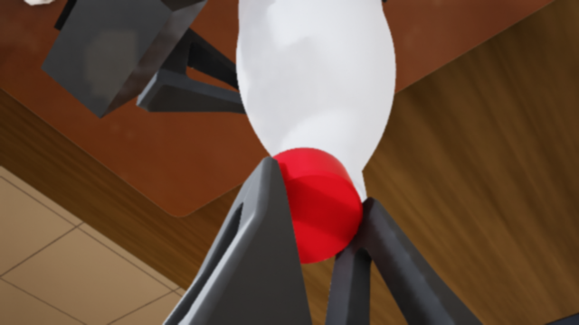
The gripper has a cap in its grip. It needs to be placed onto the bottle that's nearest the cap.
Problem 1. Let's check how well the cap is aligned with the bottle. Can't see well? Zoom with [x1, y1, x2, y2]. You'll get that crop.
[130, 20, 390, 280]
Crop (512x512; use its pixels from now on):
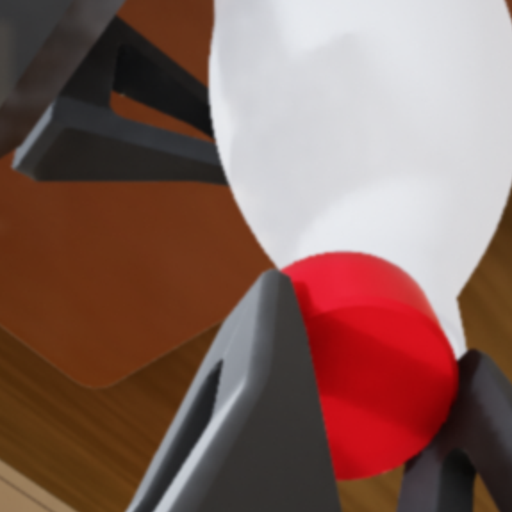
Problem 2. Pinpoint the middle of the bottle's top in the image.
(392, 359)
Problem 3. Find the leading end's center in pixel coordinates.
(335, 342)
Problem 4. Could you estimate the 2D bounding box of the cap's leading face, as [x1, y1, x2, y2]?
[234, 250, 434, 425]
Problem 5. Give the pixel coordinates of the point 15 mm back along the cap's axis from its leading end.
(353, 395)
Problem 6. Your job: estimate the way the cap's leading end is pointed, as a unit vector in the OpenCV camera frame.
[-0.14, -0.44, 0.89]
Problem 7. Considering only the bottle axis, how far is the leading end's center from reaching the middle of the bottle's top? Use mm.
7 mm
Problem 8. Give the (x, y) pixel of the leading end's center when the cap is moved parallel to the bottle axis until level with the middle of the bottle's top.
(334, 311)
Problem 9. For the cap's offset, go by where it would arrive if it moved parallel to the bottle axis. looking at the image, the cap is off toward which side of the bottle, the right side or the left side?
the left side
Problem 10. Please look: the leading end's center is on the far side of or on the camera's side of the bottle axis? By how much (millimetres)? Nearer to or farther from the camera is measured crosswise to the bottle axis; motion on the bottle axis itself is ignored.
Camera's side, 12 mm
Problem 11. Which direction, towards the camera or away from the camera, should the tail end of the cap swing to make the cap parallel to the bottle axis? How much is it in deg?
Away, 12.5 deg
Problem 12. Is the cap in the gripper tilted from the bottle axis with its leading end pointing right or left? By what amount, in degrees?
Left, 8.4 deg
